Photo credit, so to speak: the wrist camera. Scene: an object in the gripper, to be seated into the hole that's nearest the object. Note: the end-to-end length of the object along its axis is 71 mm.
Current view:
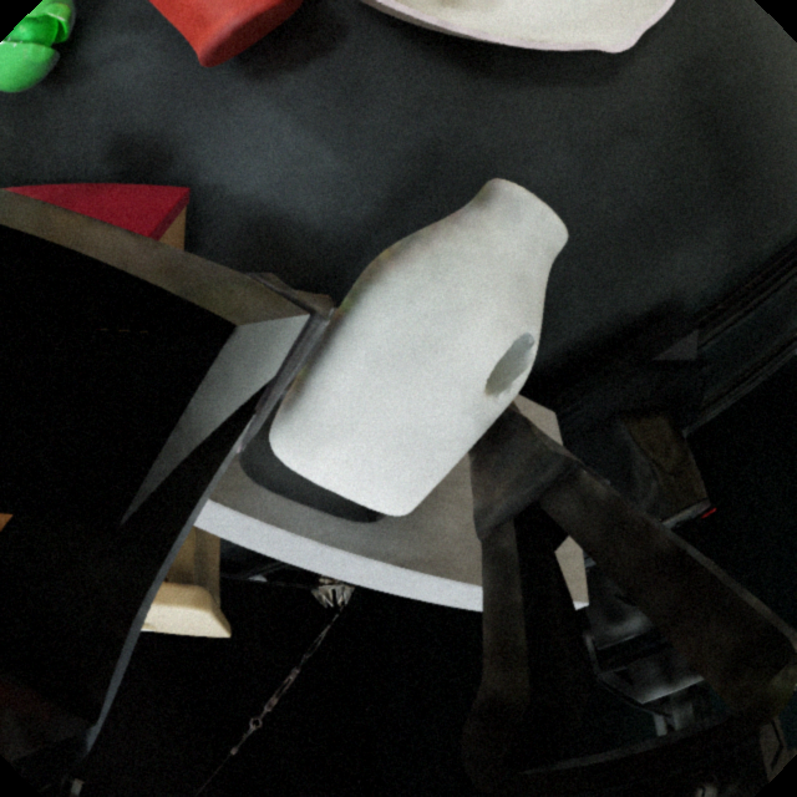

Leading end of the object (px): (343, 457)
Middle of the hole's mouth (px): (324, 452)
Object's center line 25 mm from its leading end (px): (401, 379)
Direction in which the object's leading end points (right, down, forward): [-0.56, 0.75, 0.36]
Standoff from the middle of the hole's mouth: 8 mm
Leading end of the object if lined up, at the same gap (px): (333, 436)
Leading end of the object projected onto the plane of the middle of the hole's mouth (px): (334, 472)
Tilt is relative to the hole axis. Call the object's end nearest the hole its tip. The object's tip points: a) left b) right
a
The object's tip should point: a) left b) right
b
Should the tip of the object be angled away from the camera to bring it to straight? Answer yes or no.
yes
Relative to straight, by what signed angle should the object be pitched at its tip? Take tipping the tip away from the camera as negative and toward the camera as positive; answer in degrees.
-20°
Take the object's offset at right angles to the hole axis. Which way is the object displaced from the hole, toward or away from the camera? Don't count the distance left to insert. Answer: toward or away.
toward
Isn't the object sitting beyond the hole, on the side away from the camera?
No
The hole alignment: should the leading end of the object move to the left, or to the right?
Left
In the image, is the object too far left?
No
